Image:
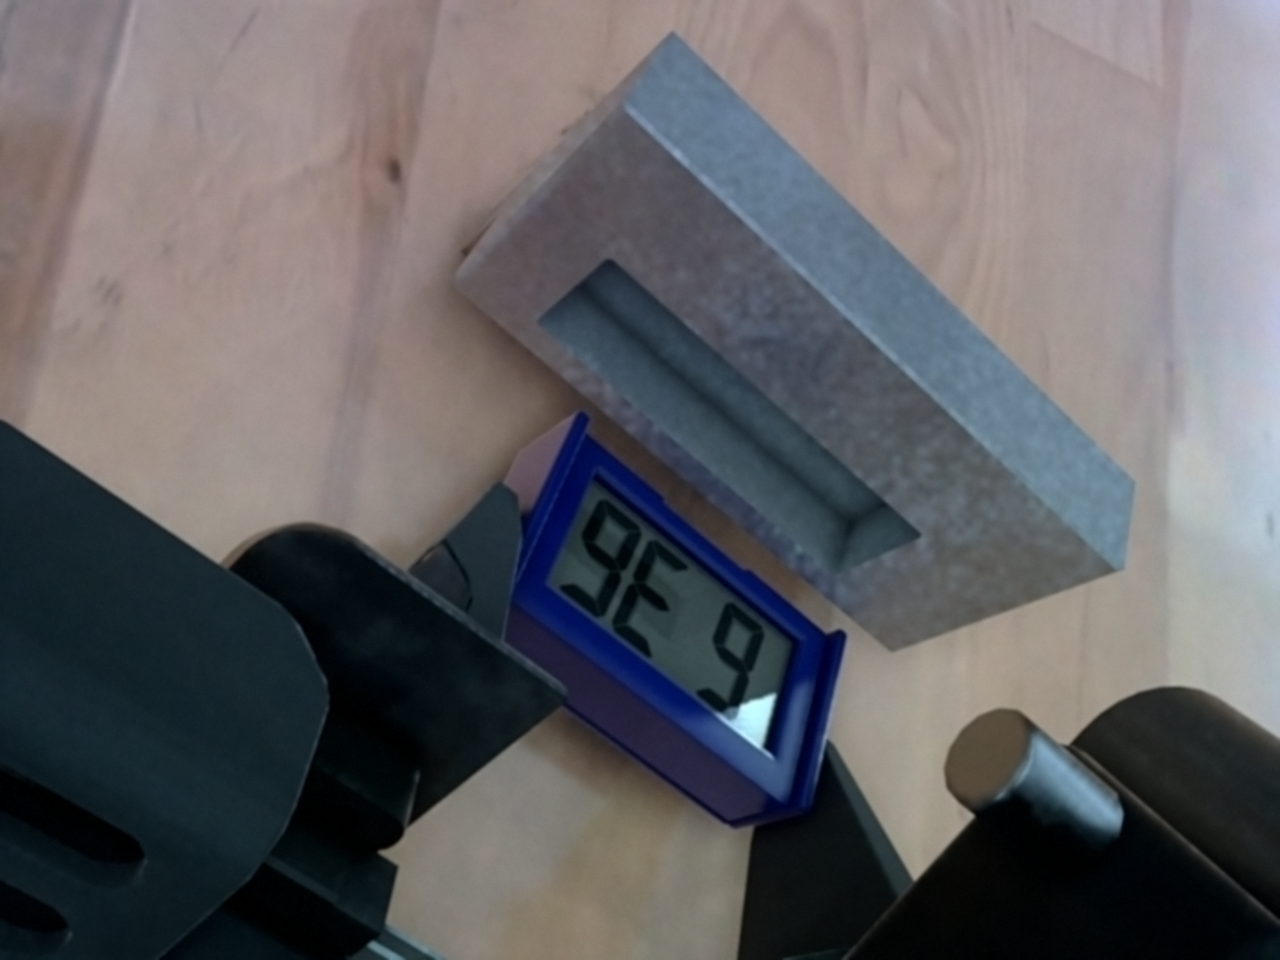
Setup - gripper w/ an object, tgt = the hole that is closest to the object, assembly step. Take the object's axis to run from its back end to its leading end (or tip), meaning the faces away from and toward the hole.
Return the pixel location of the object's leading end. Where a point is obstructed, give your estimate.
(688, 543)
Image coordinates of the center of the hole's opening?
(731, 430)
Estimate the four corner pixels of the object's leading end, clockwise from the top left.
(518, 449), (582, 406), (850, 633), (779, 660)
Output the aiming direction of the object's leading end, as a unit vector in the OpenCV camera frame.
[0.28, -0.71, 0.65]
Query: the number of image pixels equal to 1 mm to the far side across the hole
4.5
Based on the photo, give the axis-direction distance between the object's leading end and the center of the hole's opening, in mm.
3.2 mm
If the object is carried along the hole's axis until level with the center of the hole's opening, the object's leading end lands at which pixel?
(695, 529)
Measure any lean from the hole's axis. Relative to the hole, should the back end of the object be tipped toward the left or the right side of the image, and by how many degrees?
Toward the left side, 3 degrees
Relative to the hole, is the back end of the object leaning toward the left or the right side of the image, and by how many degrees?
Toward the right side, 3 degrees
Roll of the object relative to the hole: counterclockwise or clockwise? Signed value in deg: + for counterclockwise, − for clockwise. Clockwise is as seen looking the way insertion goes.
-3
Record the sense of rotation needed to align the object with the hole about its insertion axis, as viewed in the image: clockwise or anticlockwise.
anticlockwise
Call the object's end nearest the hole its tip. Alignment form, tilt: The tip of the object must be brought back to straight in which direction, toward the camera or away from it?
The tip must be brought back 2° toward the camera.
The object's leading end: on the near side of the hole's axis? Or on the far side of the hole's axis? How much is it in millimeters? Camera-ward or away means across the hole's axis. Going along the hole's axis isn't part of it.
Far side, 25.8 mm
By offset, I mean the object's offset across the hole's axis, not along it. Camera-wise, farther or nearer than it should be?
Farther
